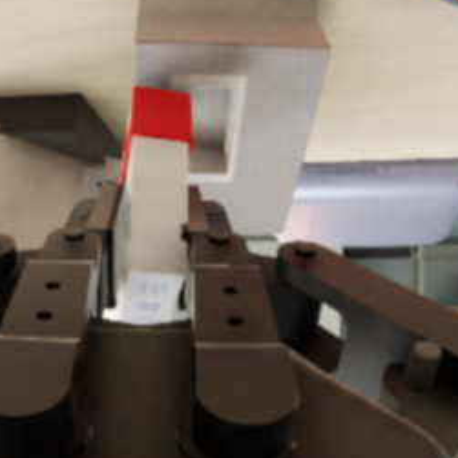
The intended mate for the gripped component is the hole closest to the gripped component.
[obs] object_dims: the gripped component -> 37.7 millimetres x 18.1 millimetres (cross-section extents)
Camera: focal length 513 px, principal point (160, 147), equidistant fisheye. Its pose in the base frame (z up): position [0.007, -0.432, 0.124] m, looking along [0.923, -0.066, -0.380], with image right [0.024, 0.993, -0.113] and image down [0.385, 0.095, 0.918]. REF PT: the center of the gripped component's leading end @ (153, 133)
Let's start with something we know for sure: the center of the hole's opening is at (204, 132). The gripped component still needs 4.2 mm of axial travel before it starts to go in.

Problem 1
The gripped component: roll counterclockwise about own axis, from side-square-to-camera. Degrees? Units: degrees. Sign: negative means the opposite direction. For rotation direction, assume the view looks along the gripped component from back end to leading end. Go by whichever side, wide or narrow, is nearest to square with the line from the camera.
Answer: -7
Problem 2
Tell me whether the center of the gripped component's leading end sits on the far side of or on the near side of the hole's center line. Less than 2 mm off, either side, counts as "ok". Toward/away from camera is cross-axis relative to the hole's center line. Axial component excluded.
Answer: near side
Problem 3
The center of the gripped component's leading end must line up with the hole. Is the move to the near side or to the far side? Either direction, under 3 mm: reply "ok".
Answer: far side
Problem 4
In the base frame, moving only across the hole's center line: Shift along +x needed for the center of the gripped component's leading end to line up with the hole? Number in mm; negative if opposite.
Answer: +3.1
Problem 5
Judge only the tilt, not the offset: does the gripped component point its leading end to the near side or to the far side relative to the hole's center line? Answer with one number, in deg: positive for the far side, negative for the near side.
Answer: -1
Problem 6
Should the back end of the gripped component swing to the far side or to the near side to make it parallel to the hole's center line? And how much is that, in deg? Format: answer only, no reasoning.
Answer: near side, 1°
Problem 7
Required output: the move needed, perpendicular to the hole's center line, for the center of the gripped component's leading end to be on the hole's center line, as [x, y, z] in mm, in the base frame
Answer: [3.1, 17.3, -0.6]
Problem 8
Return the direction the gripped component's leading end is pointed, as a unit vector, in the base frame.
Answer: [0.42, -0.10, -0.90]
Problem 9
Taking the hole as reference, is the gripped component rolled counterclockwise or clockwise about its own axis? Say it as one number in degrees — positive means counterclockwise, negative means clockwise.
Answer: -9
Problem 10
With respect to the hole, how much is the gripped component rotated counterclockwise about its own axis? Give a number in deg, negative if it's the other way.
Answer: -9
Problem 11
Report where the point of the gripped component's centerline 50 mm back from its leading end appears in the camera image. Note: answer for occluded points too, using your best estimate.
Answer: (149, 258)
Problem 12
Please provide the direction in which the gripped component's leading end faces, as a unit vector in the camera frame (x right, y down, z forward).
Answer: [0.01, -0.68, 0.73]
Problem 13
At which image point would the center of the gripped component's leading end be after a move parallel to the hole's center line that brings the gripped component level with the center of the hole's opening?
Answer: (153, 125)
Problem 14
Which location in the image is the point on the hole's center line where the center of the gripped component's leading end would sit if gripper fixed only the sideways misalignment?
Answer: (205, 140)
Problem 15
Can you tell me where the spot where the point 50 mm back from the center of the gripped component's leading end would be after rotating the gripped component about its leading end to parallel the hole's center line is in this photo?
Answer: (150, 257)
